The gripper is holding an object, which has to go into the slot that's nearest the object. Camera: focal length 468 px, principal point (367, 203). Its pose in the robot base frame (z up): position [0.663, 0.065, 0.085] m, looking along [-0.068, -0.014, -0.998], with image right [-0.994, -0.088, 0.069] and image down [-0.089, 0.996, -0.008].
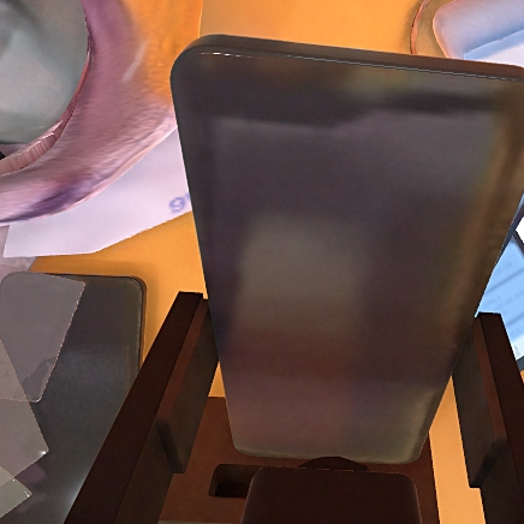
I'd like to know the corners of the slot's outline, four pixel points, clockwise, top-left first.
(215, 463), (391, 472), (393, 505), (207, 496)
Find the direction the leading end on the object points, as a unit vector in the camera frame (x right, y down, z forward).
[-0.10, 0.77, 0.63]
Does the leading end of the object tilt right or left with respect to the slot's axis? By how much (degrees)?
1° right
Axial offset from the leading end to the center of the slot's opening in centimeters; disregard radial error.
2.49 cm
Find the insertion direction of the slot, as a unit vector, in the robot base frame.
[0.00, 0.83, -0.55]
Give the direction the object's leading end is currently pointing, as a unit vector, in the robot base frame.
[-0.01, 0.77, -0.64]
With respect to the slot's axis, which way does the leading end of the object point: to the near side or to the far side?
far side
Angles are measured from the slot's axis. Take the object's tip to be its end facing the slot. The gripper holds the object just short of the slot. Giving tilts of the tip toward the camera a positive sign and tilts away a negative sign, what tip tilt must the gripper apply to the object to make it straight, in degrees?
+6°
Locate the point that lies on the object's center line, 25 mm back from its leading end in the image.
(330, 422)
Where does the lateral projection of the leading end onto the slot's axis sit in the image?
(305, 453)
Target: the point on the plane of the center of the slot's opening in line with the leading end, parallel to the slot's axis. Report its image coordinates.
(323, 481)
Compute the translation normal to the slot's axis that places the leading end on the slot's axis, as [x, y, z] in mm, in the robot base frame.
[8.9, 0.9, 1.3]
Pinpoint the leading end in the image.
(327, 450)
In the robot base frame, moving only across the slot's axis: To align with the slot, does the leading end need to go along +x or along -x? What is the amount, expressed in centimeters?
0.89 cm +x
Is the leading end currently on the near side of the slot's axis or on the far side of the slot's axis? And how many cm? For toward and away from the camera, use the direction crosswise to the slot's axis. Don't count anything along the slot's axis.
0.17 cm to the far side
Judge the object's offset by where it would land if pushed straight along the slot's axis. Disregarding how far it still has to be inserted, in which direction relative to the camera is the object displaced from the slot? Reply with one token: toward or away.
away
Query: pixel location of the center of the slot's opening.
(303, 484)
